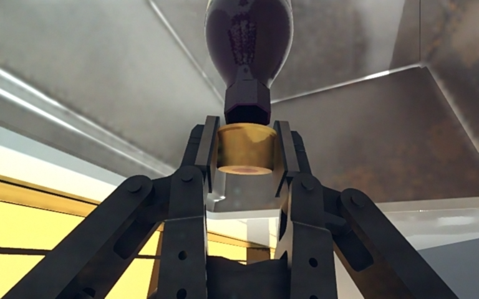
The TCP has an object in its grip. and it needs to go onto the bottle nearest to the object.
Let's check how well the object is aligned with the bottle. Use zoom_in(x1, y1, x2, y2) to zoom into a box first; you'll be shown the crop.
zoom_in(170, 70, 300, 200)
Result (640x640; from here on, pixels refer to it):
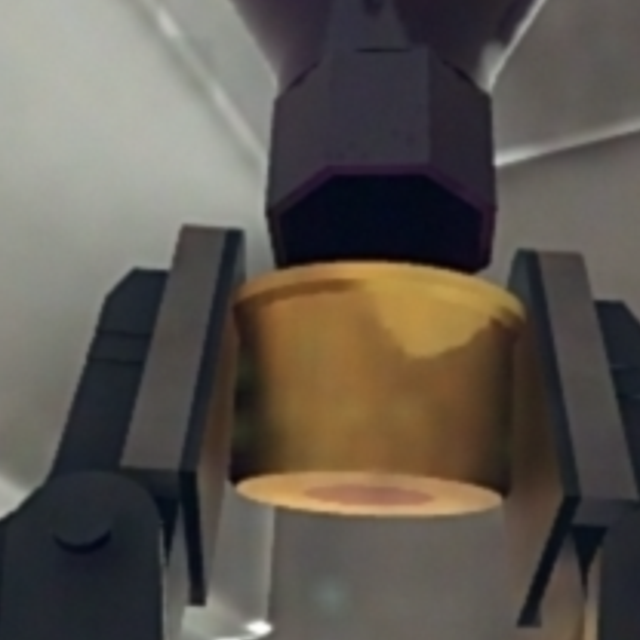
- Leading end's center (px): (376, 318)
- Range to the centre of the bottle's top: 11.1 cm
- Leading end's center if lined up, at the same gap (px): (380, 288)
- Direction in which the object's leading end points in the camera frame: [0.05, -0.97, 0.25]

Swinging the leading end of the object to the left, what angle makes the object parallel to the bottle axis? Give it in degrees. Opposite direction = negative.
1

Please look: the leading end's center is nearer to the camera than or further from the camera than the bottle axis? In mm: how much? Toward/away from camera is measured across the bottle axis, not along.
5.9 mm further

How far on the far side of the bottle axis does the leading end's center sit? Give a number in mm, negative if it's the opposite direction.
5.9
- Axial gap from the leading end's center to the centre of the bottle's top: 6.4 mm
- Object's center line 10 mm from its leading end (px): (372, 405)

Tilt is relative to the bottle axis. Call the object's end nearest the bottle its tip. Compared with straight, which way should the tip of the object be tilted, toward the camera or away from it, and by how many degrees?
Away from the camera, 14°

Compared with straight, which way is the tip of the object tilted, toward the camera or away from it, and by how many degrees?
Toward the camera, 14°
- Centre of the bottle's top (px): (381, 239)

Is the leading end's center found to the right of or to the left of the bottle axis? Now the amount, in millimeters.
0.4 mm left

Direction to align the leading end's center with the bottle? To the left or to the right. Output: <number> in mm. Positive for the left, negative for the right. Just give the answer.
-0.4
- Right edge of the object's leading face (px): (525, 324)
